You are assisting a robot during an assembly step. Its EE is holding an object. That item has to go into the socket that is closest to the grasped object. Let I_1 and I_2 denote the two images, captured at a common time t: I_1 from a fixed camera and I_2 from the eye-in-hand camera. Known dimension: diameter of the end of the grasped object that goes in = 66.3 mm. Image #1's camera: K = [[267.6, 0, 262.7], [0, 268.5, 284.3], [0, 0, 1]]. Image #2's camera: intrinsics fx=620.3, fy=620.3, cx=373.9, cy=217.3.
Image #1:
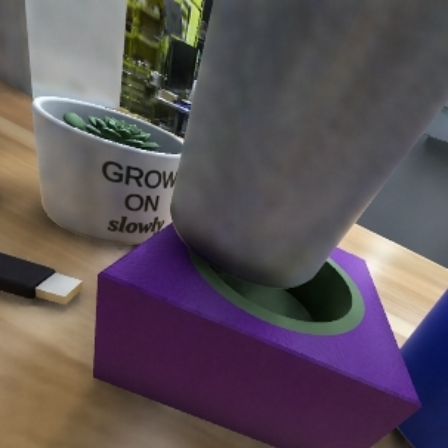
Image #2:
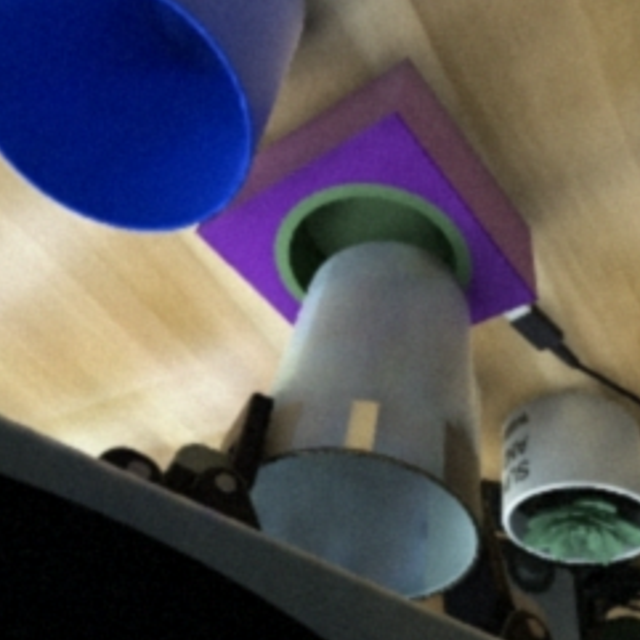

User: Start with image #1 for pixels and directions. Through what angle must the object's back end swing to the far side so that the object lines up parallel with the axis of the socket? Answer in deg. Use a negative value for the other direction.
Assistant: 3
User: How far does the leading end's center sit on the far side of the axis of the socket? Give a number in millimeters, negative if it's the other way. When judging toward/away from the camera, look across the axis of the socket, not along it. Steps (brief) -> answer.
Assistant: Image #1: leading end at [246, 238], socket at [281, 264]
Image #2: leading end at [388, 303], socket at [371, 266]
Let g be the gap along the axis, d the offset away from image #1's camera, and s the offset to the right in image #1
s ≈ -17.8 mm
In image #1 it looks 3.7 mm out along the axis: 0.9 g + 0.44 d + 0.04 s = 3.7
In image #2 it looks 10.0 mm across the axis (right is positive): -0.72 d - 0.7 s = 10.0
Solving: g = 3.2 mm, d = 3.4 mm
Final answer: 3.4
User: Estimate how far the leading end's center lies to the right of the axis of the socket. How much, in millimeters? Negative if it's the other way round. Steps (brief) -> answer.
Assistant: Leading end at [246, 238], socket at [281, 264]
Gap along the axis ≈ 3.3 mm
Pushed straight in, it lands at [244, 244]
Its miss has a component of 41.6 px left
Scale that way ≈ 2.33 px/mm
Offset = 41.6 / 2.33 = 17.9 mm
Final answer: -17.9
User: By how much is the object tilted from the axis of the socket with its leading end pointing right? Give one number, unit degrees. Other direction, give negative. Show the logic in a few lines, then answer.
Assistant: Leading end at [246, 238]
50 mm back along its center line: [306, 111]
If it were straight, that would be at [297, 106]
The difference has a component of 10.7 px right
At about 3.11 px/mm, that's 10.7 / 3.11 = 3.4 mm
Its back end leans asin(3.4 / 50) = 4° that way, so its leading end points left
Final answer: -4
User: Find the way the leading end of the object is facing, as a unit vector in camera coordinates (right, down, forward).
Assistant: [-0.41, 0.71, 0.57]
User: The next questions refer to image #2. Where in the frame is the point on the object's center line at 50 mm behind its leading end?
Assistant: [373, 398]
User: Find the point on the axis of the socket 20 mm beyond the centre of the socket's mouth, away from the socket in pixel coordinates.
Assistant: [364, 301]
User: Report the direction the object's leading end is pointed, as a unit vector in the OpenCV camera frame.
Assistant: [0.12, -0.52, 0.85]
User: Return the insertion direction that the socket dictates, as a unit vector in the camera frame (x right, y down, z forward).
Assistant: [0.13, -0.59, 0.79]
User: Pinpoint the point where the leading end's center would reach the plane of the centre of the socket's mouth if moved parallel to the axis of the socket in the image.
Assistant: [389, 298]
